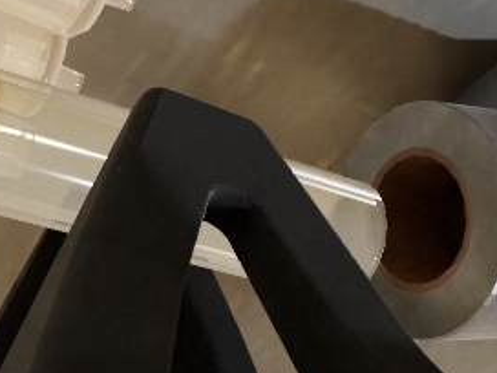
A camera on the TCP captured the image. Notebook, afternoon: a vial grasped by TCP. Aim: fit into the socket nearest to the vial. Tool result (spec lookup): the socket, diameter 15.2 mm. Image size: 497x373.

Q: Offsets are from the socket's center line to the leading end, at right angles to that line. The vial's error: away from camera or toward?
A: Away from the camera.
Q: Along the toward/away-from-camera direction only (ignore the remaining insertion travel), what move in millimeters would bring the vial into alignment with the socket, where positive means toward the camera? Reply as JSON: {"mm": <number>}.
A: {"mm": 7}
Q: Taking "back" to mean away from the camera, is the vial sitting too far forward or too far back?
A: too far back
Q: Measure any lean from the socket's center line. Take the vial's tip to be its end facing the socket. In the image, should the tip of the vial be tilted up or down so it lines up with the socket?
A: up
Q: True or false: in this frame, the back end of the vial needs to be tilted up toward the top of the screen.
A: False
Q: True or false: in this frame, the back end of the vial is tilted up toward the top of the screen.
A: True
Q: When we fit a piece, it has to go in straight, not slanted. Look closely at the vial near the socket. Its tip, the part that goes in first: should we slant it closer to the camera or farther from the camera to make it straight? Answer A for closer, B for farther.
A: B
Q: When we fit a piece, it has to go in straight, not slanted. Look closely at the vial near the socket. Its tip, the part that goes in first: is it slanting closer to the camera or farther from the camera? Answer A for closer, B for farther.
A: A
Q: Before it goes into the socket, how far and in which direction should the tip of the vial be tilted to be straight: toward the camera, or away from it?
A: 10° away from the camera
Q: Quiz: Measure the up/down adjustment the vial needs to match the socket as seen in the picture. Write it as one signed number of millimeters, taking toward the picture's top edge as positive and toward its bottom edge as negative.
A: +3 mm
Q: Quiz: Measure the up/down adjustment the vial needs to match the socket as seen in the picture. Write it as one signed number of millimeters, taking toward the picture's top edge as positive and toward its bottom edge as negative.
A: +3 mm
